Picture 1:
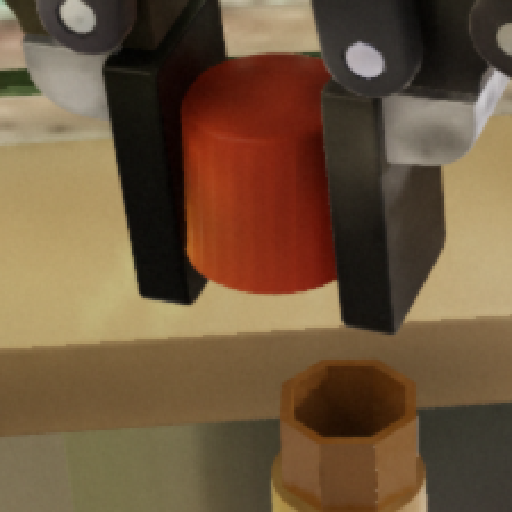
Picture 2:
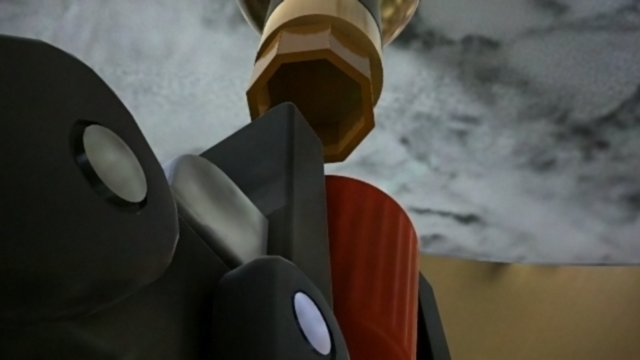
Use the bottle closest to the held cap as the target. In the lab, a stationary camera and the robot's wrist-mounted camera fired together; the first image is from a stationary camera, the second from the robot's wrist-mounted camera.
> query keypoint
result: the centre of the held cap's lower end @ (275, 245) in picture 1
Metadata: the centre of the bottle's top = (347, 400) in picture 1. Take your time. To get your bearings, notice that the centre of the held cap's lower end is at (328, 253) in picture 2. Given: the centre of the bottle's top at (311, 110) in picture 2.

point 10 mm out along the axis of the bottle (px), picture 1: (345, 339)
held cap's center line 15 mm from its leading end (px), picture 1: (270, 143)
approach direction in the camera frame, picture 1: [0.01, 0.77, 0.64]
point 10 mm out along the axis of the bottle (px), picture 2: (307, 141)
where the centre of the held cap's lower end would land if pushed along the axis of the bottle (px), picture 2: (331, 176)
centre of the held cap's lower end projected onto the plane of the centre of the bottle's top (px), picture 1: (282, 369)

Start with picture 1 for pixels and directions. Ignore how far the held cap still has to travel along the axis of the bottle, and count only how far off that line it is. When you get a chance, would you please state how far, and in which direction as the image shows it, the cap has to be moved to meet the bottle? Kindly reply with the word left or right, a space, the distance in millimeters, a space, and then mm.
right 8.4 mm

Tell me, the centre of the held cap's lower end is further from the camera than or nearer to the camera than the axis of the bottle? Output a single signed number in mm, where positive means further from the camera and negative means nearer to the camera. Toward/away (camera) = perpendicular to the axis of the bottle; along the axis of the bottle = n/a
7.1

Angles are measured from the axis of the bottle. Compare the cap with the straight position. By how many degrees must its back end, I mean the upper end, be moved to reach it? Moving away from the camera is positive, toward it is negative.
-2.9°

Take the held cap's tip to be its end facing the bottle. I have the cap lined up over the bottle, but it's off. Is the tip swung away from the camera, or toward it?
Toward the camera.

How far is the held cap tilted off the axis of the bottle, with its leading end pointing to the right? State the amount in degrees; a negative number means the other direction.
0.1
